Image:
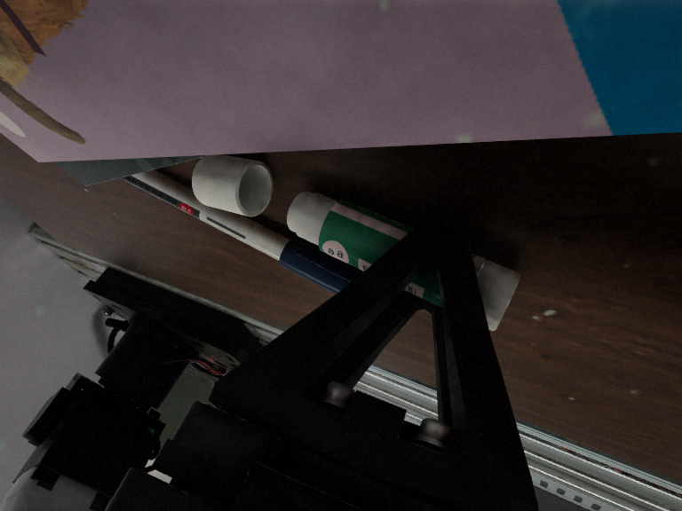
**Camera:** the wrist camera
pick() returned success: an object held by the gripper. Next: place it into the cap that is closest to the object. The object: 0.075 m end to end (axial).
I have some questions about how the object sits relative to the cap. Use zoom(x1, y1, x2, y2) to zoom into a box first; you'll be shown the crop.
zoom(190, 110, 400, 320)
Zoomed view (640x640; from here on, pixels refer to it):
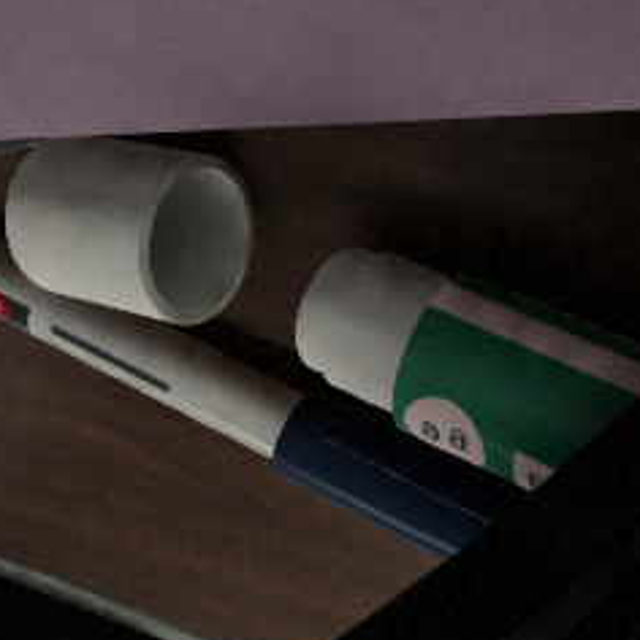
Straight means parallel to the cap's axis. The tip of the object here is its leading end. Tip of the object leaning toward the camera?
Yes
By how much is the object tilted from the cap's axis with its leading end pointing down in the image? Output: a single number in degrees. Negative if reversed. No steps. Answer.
-10.0
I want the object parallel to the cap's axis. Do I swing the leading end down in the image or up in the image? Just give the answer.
Down
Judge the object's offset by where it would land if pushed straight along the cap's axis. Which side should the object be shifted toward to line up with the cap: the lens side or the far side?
the lens side
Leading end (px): (329, 304)
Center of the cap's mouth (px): (200, 241)
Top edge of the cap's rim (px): (215, 168)
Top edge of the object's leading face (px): (352, 243)
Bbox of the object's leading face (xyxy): [291, 243, 364, 364]
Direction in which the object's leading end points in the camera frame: [-0.86, -0.40, 0.31]
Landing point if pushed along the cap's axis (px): (240, 284)
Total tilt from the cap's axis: 13.3 degrees
